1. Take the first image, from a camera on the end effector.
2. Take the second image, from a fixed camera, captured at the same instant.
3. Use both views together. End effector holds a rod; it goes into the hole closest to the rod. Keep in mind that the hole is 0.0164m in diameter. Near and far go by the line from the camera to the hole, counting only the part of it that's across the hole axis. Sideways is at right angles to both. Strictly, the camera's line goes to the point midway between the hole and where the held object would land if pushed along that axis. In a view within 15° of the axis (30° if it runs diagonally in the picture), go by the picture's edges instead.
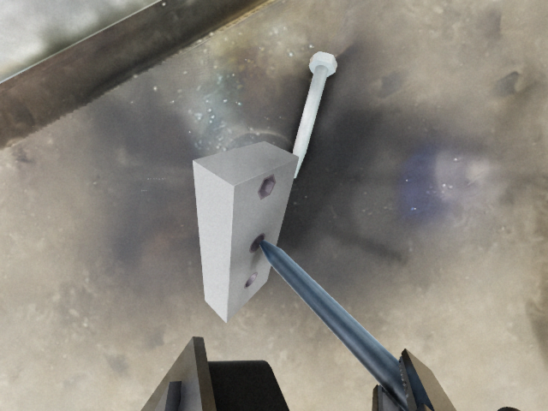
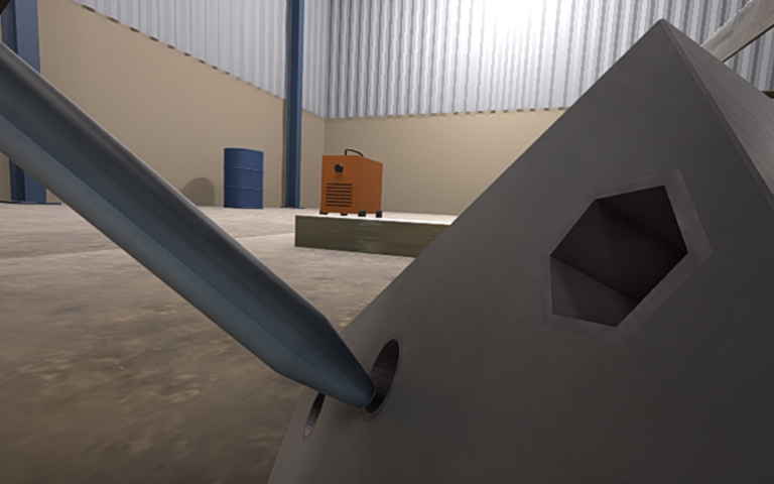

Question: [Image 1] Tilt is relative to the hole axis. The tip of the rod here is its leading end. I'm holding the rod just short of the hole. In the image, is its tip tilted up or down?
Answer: Up
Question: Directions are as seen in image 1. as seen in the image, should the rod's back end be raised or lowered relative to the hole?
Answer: it should be raised.
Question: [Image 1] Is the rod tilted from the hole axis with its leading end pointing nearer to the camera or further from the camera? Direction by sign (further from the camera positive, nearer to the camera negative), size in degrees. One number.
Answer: 15
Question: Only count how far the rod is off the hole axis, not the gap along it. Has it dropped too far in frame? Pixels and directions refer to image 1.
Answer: No
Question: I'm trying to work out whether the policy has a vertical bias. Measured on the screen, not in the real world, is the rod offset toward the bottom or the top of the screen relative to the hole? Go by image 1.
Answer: Top
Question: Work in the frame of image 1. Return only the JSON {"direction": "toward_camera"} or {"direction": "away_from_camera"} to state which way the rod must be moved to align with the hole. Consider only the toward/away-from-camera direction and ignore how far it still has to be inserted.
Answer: {"direction": "toward_camera"}
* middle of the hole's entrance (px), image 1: [257, 243]
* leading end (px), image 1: [261, 242]
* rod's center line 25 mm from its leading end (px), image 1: [279, 260]
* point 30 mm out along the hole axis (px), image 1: [285, 264]
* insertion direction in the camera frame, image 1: [-0.77, -0.48, 0.41]
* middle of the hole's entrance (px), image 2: [381, 374]
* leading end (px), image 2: [368, 398]
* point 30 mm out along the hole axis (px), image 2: [252, 321]
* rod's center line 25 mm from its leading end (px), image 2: [279, 325]
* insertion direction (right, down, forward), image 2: [0.88, 0.43, 0.19]
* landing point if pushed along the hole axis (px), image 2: [371, 399]
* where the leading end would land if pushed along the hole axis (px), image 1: [261, 241]
